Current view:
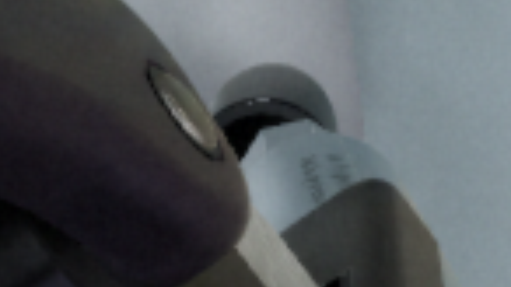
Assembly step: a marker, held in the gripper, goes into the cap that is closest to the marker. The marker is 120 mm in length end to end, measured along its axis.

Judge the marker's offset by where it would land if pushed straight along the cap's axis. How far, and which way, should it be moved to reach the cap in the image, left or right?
6 mm left
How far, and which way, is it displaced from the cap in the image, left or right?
6 mm right
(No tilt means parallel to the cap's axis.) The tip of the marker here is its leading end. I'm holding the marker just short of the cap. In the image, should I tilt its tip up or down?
Up
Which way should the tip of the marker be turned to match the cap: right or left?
Right
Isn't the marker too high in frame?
Yes
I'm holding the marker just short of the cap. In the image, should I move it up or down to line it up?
down
